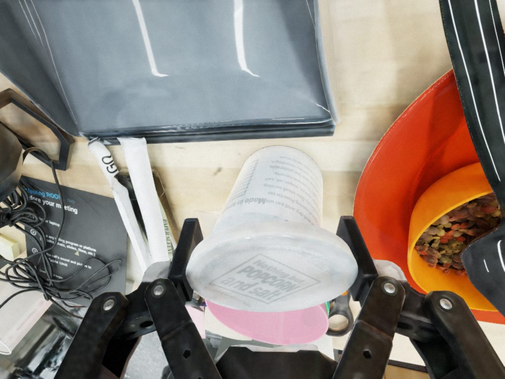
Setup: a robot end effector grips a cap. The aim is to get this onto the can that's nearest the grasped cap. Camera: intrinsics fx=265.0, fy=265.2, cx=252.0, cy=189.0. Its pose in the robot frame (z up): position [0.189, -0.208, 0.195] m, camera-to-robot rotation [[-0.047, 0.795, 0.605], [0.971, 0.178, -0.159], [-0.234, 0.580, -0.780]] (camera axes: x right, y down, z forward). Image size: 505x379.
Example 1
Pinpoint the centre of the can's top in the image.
(262, 256)
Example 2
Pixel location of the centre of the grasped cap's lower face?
(270, 268)
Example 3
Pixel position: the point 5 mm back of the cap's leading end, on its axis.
(270, 278)
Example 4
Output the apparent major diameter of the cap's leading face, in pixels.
163 px
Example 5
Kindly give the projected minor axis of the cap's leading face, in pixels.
79 px
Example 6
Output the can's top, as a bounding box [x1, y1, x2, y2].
[209, 212, 320, 290]
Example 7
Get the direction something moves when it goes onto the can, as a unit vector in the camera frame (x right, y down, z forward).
[0.23, -0.58, 0.78]
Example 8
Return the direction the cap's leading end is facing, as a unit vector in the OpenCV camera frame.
[0.00, -0.73, 0.69]
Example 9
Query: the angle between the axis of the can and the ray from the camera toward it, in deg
51.4°
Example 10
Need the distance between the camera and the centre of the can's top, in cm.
17.9 cm
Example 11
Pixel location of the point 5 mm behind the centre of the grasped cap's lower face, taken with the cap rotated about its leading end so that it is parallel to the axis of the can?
(268, 276)
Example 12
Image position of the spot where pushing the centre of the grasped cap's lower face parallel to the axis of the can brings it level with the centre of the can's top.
(280, 223)
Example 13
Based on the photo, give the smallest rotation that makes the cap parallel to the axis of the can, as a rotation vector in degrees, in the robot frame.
[14, -9, 0]
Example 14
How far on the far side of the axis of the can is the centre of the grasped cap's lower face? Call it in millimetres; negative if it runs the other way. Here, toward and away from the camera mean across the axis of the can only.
-32.4
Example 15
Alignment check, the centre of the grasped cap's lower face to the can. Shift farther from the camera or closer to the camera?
farther
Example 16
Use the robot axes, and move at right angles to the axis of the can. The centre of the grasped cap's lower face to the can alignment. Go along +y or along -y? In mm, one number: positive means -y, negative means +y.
7.9
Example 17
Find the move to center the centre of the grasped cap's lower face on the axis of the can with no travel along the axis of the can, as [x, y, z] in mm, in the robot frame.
[31.9, -7.9, 0.0]
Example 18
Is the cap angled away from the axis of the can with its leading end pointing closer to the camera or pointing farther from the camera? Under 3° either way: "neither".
closer
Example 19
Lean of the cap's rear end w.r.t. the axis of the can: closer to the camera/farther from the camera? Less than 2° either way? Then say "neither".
farther
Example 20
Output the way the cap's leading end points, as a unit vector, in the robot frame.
[-0.16, -0.24, -0.96]
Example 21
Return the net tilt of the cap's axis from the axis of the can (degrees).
16.6°
